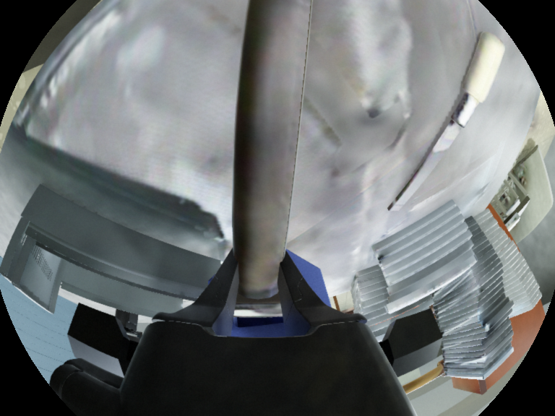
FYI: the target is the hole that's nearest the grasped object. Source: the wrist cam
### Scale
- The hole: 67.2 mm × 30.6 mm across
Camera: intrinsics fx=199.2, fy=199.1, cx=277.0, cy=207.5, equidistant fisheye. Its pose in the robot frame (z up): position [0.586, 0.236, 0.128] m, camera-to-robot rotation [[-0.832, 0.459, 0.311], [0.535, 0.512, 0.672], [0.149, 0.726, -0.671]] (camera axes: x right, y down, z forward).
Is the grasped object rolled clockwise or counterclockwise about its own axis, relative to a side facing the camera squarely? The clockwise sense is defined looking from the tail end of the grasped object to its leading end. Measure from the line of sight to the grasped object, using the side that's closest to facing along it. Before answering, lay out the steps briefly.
Across its leading end, its midline runs from (229, 305) to (298, 304)
Square to the camera, that would run from (229, 302) to (298, 306)
So it's rolled about 5° counterclockwise
So: Counterclockwise

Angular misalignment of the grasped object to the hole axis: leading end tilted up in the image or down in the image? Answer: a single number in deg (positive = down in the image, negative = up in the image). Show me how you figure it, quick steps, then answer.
Leading end at (264, 305)
50 mm back along its center line: (266, 270)
If it were straight, that would be at (265, 285)
The difference has a component of 15.7 px up in the image
At about 1.36 px/mm, that's 15.7 / 1.36 = 11.5 mm
Its tail end leans asin(11.5 / 50) = 13° that way, so its leading end points down in the image
So: +13

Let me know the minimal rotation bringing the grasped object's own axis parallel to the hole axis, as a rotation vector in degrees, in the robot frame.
[-11, 8, 2]

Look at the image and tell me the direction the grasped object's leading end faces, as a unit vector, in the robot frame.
[0.62, 0.75, 0.23]

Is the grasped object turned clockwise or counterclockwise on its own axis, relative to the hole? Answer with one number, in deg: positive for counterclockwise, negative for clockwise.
-6

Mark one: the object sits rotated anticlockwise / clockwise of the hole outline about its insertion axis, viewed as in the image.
clockwise

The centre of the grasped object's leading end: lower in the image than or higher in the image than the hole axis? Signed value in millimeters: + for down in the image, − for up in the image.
-0.6

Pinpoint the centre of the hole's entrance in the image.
(270, 307)

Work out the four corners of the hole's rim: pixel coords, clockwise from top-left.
(231, 295), (303, 287), (310, 317), (234, 327)

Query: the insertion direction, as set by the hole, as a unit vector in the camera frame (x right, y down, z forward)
[-0.07, 0.69, 0.72]

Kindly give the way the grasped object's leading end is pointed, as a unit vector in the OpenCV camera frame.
[-0.07, 0.83, 0.55]

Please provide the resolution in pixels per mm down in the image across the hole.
1.0

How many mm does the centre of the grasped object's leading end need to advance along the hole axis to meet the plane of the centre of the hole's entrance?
Hard to tell from nearly end-on: probably 0 to 14 mm. A look from the side would settle it.

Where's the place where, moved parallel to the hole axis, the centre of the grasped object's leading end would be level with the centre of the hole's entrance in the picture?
(264, 306)

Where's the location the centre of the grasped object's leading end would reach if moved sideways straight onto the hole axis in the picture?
(270, 306)
